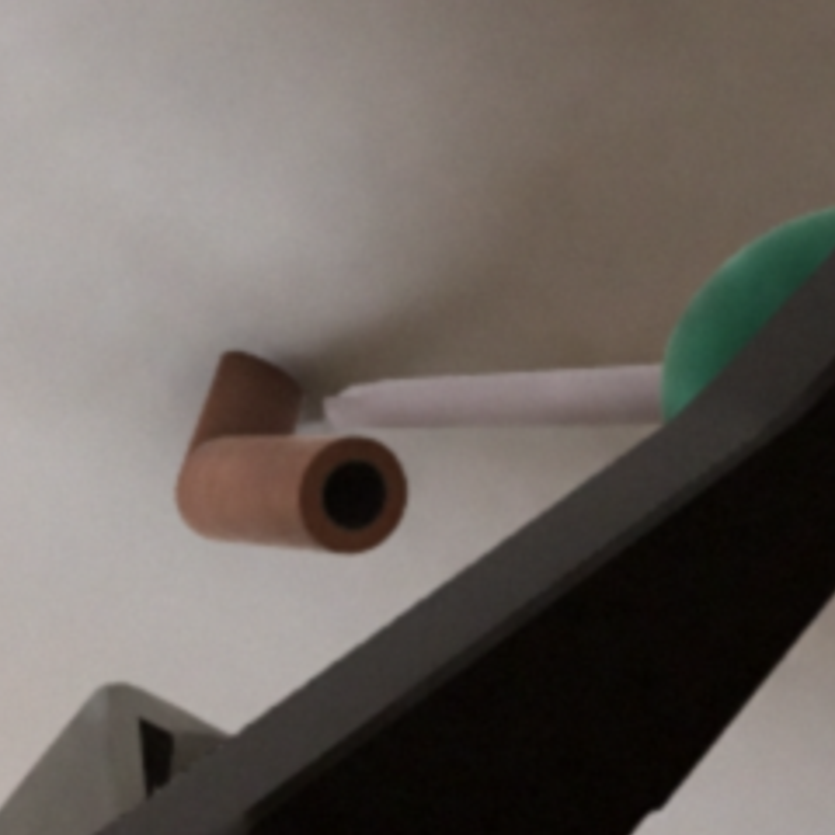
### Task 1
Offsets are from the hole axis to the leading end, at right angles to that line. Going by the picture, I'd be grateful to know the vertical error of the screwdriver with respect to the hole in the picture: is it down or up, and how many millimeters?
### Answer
Up, 10.0 mm

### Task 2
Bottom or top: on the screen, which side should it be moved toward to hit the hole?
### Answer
bottom

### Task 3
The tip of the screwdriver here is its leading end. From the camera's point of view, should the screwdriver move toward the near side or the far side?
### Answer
Toward the far side.
